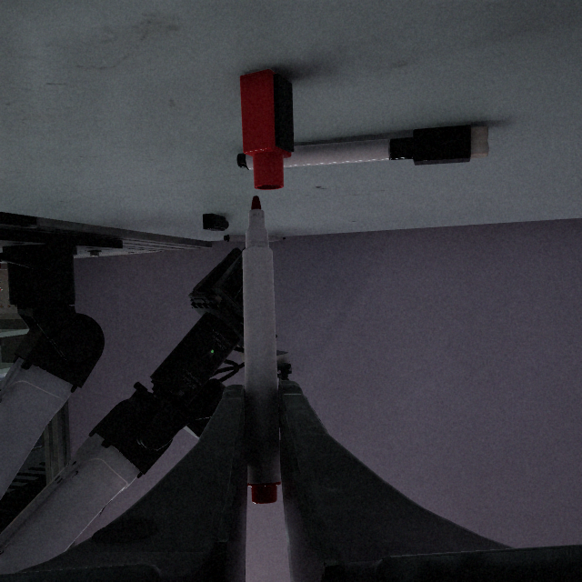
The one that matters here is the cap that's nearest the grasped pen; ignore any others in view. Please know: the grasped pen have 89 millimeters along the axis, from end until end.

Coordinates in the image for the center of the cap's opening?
(269, 187)

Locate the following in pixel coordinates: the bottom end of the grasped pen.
(255, 196)

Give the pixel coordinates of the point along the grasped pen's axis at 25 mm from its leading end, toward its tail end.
(258, 272)

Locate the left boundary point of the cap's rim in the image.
(256, 187)

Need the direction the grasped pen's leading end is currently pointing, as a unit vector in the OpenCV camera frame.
[-0.05, -0.96, 0.27]

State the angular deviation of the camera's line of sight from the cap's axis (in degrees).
80

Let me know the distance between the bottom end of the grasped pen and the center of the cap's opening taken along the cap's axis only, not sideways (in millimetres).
2.4

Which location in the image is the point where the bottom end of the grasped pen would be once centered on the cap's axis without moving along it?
(269, 195)

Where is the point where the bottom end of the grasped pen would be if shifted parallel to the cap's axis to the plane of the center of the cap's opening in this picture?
(255, 188)

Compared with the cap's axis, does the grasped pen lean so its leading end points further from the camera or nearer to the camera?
Further

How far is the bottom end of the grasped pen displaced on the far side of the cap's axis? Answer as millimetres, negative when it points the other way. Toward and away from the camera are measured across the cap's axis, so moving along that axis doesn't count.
1.7

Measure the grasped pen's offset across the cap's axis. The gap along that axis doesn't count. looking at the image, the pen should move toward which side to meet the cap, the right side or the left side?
the right side

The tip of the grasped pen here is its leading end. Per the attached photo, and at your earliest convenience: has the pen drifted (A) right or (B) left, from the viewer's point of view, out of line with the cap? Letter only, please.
B
